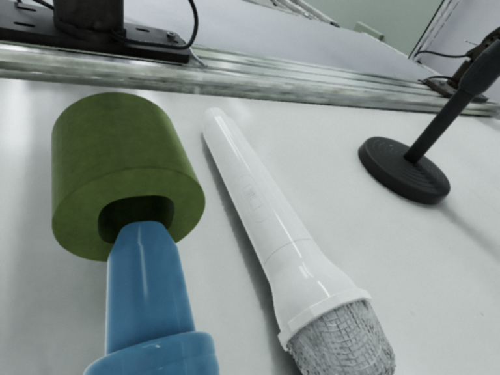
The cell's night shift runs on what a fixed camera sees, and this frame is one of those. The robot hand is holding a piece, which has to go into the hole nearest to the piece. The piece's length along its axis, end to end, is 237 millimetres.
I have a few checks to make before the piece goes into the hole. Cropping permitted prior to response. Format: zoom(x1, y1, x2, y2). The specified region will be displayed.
zoom(0, 65, 310, 375)
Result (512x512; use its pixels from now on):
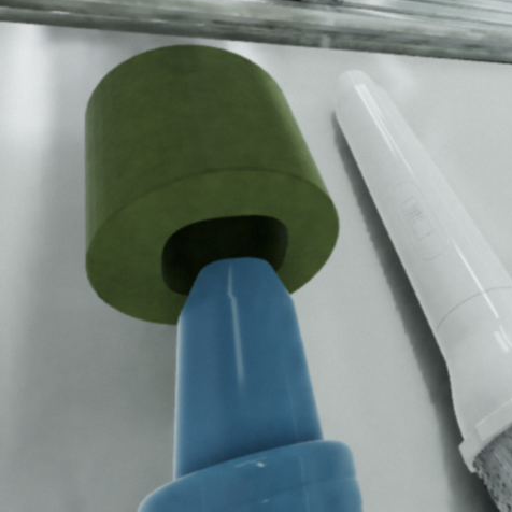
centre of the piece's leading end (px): [234, 277]
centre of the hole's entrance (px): [228, 257]
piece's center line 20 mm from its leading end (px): [243, 376]
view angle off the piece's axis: 63 degrees
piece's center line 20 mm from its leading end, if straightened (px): [255, 366]
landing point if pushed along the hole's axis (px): [231, 264]
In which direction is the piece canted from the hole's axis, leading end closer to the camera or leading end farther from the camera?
closer
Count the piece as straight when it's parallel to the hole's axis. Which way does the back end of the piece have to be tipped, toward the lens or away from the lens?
Toward the lens
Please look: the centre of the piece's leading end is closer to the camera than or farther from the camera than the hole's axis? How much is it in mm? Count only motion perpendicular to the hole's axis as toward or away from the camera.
3 mm farther
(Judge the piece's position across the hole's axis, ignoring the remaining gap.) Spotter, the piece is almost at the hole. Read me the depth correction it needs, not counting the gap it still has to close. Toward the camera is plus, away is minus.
+3 mm
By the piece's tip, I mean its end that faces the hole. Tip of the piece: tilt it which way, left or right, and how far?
7° to the left
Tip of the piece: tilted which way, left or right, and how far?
7° to the right
